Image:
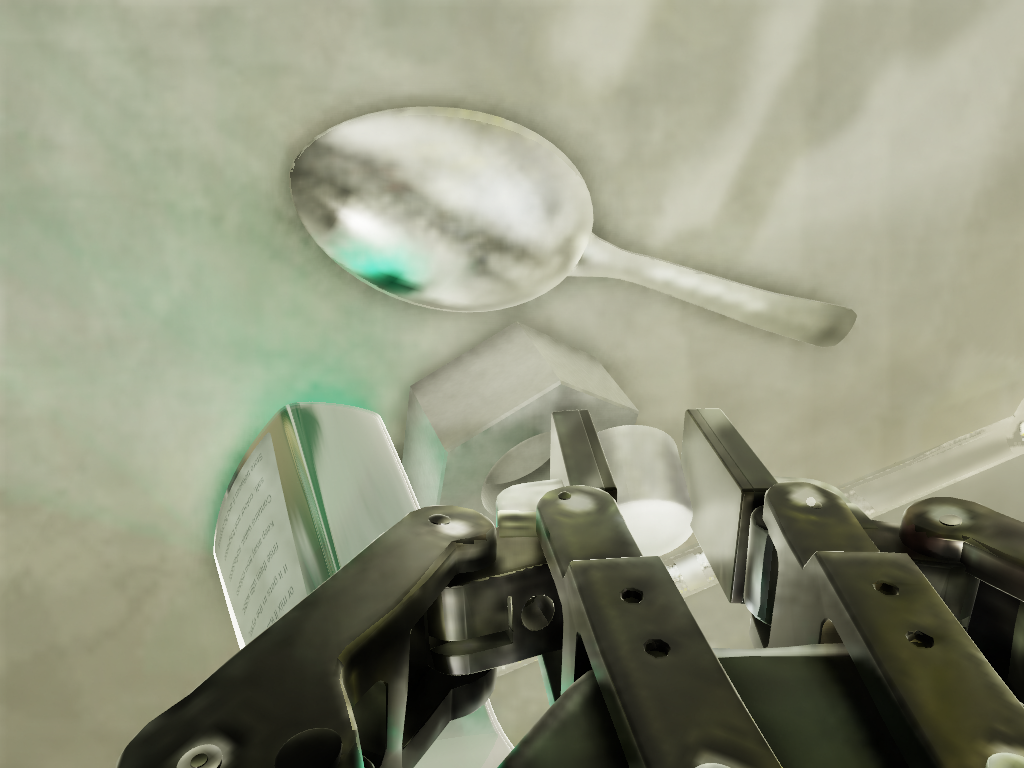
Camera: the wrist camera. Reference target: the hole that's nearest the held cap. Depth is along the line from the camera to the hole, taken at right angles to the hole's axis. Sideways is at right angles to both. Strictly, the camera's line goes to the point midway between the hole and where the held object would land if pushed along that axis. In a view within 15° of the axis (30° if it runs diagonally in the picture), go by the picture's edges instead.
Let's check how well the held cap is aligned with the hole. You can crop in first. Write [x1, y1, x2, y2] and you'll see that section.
[410, 150, 870, 610]
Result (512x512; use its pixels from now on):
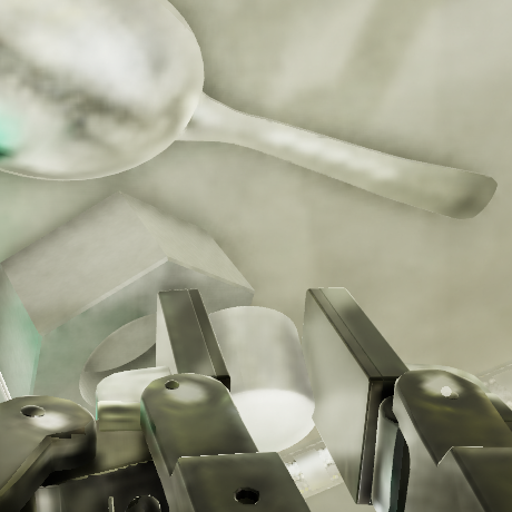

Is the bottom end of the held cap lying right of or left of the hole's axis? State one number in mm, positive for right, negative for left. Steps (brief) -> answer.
Leading end at [235, 344], hole at [141, 363]
Gap along the axis ≈ 6.4 mm
Pushed straight in, it lands at [219, 321]
Its miss has a component of 87.4 px right
Scale that way ≈ 5.21 px/mm
Offset = 87.4 / 5.21 = 16.8 mm
So: 16.8

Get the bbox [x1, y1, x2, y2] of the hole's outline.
[79, 312, 200, 410]

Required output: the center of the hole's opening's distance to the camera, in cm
18.0 cm

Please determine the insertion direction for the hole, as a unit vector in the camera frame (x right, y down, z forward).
[-0.42, -0.62, 0.66]

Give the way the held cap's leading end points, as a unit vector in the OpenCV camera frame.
[-0.09, -0.74, 0.66]

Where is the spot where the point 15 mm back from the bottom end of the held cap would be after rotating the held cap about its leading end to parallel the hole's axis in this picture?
[278, 401]

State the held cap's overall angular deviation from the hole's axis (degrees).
20°
